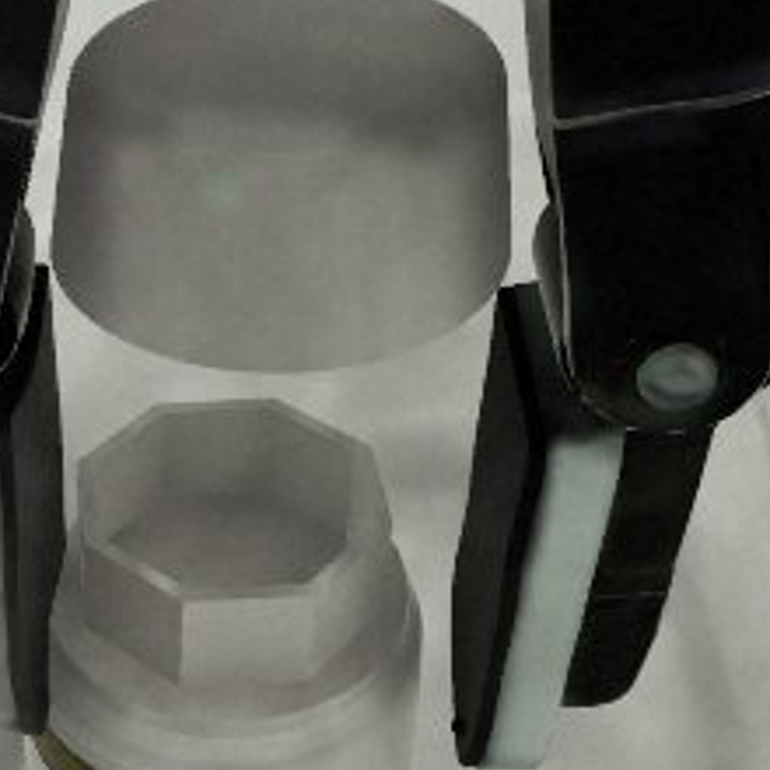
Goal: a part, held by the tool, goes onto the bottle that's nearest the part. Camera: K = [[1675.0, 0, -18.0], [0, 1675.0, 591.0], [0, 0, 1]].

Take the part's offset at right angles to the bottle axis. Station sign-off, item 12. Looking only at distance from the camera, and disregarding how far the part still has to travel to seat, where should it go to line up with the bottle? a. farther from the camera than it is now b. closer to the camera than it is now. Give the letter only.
a
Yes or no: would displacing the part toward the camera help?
No
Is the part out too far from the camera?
No
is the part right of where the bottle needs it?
yes
